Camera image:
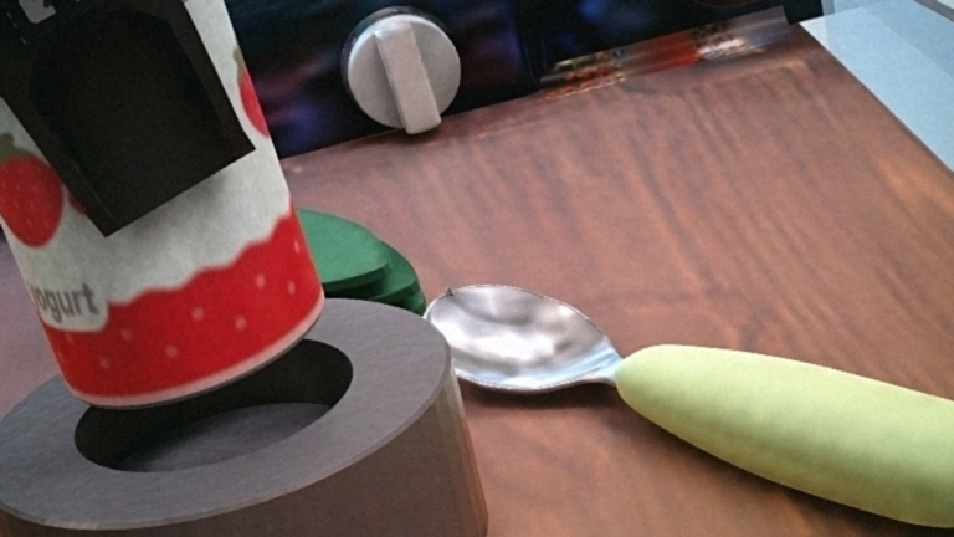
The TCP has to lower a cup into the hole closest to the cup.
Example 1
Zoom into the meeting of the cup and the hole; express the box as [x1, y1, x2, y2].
[0, 57, 480, 537]
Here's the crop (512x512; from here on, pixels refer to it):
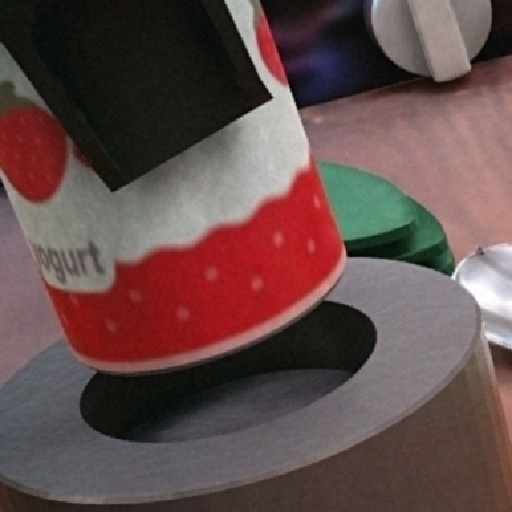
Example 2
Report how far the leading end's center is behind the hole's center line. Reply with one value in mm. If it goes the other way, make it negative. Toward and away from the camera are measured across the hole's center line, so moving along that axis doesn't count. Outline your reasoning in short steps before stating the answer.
Leading end at (211, 303), hole at (228, 367)
Gap along the axis ≈ 11.0 mm
Pushed straight in, it lands at (228, 366)
Its miss has a component of 0.9 px away from the viewer
Scale that way ≈ 2.55 px/mm
Offset = 0.9 / 2.55 = 0.4 mm
Answer: +0.4
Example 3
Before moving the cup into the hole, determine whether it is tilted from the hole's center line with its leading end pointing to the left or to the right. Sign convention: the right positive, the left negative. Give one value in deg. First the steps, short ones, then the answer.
Leading end at (211, 303)
20 mm back along its center line: (167, 189)
If it were straight, that would be at (178, 185)
The difference has a component of 11.1 px to the left
At about 6.65 px/mm, that's 11.1 / 6.65 = 1.7 mm
Its rear end leans asin(1.7 / 20) = 5° that way, so its leading end points to the right
Answer: +5
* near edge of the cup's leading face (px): (226, 358)
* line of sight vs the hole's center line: 66°
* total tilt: 5°
